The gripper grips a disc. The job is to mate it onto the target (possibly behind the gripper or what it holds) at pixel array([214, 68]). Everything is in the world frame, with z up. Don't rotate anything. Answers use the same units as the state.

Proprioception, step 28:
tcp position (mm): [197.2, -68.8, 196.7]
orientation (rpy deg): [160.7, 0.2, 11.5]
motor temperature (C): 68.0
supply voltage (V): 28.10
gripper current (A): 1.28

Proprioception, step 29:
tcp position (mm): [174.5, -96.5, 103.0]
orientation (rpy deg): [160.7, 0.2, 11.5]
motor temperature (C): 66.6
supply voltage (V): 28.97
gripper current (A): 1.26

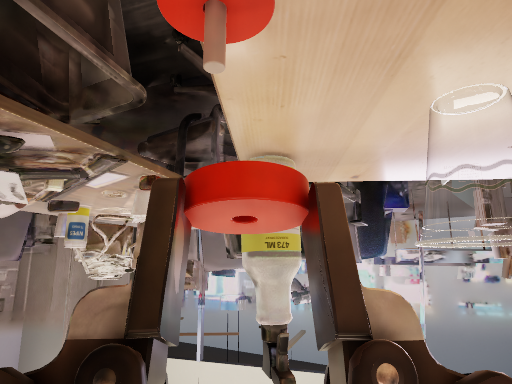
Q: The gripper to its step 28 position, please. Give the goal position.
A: [197.2, -68.8, 196.7]
